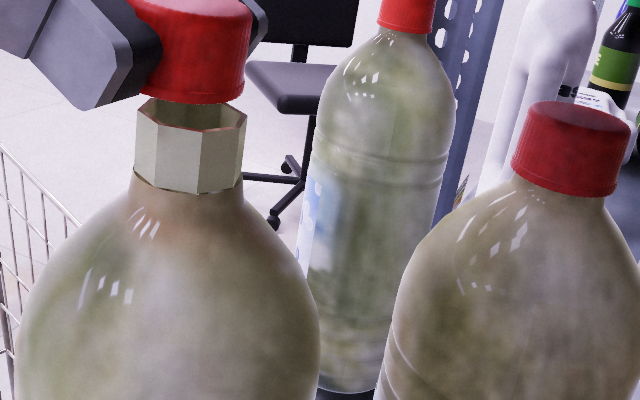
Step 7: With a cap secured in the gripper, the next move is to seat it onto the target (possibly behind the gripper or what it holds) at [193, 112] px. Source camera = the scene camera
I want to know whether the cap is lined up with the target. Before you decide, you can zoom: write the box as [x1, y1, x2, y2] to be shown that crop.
[60, 0, 280, 220]
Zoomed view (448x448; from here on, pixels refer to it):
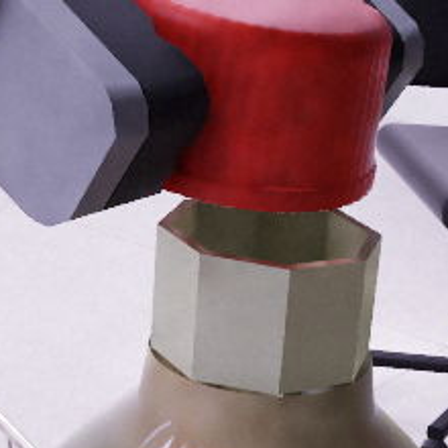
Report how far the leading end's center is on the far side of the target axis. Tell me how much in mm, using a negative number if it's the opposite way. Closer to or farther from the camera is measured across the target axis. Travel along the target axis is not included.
+5
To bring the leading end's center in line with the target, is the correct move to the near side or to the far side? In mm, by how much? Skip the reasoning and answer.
Near side, 5 mm
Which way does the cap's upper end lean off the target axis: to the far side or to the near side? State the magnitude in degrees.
Near side, 3.2°
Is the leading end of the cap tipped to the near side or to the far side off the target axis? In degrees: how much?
Far side, 3.2°
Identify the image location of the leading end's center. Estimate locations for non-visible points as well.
(239, 160)
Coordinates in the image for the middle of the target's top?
(271, 229)
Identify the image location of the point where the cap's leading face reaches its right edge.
(373, 182)
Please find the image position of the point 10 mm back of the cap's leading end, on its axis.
(251, 75)
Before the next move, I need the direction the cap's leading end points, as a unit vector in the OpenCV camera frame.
[-0.22, 0.87, 0.45]
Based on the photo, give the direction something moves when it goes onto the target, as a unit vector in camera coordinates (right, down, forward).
[-0.15, 0.90, 0.41]
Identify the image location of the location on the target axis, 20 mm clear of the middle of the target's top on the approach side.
(286, 53)
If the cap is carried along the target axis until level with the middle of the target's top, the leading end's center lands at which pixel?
(236, 210)
